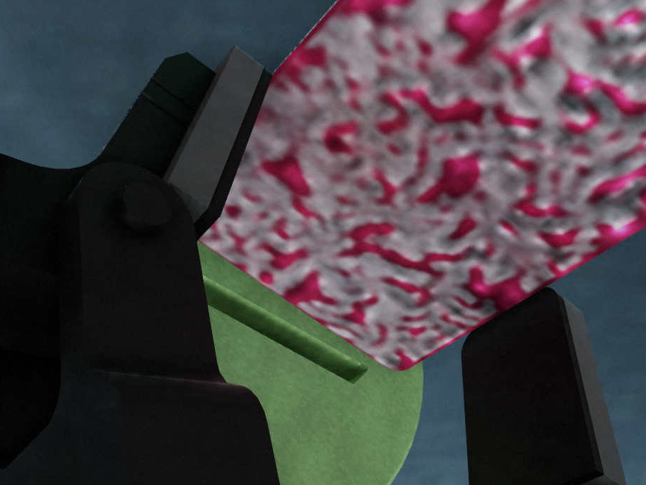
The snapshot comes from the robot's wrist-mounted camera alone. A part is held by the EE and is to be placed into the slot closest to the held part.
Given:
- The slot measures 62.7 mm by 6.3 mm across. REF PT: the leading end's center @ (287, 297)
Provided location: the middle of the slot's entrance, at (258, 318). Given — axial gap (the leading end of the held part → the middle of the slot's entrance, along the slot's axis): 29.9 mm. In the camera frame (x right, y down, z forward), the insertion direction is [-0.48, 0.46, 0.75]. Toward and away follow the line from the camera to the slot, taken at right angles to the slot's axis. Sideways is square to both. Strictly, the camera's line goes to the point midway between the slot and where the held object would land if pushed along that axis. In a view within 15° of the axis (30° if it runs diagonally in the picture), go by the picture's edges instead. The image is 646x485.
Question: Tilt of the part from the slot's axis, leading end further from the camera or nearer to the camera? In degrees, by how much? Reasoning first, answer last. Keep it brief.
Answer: If it were straight, the part would be seen about 38° from end-on
It's seen about 51° from end-on
Its rear end leans 51 - 38 = 13° further from the camera, so its leading end points nearer to the camera
Answer: nearer, 13°
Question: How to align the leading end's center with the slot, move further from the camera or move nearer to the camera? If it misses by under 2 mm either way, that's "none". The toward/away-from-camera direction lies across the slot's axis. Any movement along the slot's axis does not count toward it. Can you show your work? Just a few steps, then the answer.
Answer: Leading end at (287, 297), slot at (258, 318)
Gap along the axis ≈ 29.9 mm
Pushed straight in, it lands at (223, 348)
Its miss has a component of 46.0 px nearer to the camera
Scale that way ≈ 3.69 px/mm
Offset = 46.0 / 3.69 = 12.5 mm
Answer: further
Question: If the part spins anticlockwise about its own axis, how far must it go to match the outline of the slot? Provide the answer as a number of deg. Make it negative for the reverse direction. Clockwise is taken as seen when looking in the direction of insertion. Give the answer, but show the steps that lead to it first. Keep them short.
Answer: Across its leading end, its midline runs from (159, 211) to (398, 372)
Matched to the slot, that would run from (159, 212) to (398, 371)
So it's rolled about 0°
Answer: 0
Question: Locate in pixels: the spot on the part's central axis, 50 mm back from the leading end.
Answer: (490, 132)
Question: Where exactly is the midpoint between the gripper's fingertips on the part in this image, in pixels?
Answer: (379, 225)
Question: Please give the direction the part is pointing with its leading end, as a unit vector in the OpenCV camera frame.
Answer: [-0.61, 0.55, 0.57]
